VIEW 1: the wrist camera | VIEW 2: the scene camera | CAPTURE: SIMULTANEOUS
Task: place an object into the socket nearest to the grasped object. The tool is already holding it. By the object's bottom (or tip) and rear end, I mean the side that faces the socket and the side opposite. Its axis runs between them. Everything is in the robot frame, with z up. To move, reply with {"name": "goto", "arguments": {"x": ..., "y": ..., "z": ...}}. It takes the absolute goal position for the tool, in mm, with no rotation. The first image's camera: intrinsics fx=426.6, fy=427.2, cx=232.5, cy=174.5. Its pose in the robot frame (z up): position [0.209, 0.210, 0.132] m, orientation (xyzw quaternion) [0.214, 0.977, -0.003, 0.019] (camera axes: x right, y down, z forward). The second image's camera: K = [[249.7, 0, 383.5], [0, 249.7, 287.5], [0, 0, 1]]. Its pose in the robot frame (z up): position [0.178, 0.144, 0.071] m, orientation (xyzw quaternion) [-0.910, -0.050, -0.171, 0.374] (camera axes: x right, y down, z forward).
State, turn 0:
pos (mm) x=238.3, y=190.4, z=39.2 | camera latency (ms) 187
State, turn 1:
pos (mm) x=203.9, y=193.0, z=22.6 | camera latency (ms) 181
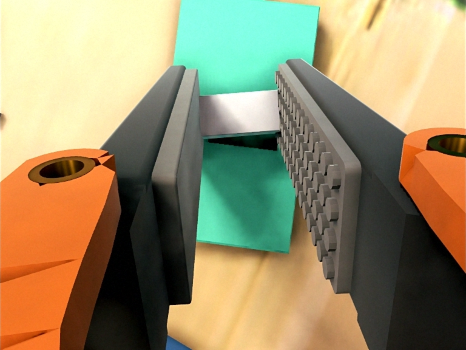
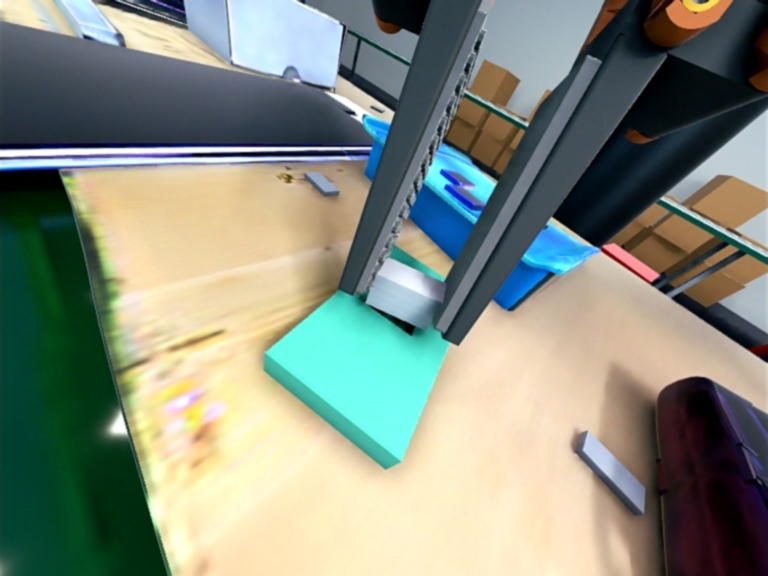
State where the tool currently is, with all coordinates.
x=203.9, y=193.0, z=22.6
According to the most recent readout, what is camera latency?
181 ms
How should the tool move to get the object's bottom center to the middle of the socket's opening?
{"name": "goto", "arguments": {"x": 203.3, "y": 195.6, "z": 18.4}}
